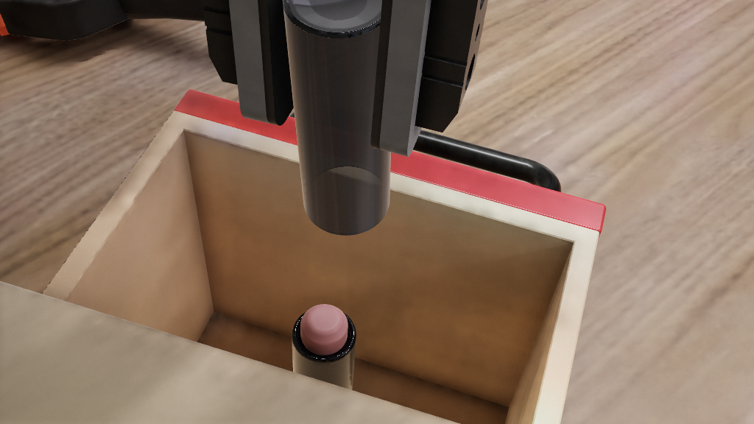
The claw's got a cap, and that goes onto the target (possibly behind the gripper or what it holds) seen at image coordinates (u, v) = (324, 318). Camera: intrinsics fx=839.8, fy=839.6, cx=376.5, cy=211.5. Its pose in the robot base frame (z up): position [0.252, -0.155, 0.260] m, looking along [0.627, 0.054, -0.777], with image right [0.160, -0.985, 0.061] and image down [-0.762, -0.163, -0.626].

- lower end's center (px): (346, 199)
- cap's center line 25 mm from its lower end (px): (343, 123)
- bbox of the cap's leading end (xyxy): [303, 165, 389, 235]
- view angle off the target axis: 32°
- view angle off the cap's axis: 36°
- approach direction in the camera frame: [-0.06, 0.63, 0.78]
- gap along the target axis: 34.8 mm
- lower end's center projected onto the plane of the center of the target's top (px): (341, 289)
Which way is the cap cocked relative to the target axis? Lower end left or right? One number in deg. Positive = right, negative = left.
3
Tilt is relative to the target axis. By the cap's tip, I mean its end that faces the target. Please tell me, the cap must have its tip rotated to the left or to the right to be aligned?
To the left.
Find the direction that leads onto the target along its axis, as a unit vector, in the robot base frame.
[0.00, 0.00, -1.00]
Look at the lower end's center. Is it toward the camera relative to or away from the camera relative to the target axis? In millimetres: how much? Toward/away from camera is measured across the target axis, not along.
8.6 mm away
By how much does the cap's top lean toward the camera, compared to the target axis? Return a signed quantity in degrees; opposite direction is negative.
4
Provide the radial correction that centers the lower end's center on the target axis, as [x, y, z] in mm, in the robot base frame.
[-9.1, 2.6, 0.0]
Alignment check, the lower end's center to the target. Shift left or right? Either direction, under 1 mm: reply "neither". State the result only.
left
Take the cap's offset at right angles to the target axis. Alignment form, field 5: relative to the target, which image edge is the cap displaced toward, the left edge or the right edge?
Right edge
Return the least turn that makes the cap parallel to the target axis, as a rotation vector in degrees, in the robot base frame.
[2, 4, 0]
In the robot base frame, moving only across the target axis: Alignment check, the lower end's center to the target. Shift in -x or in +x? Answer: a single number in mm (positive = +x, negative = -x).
-9.1
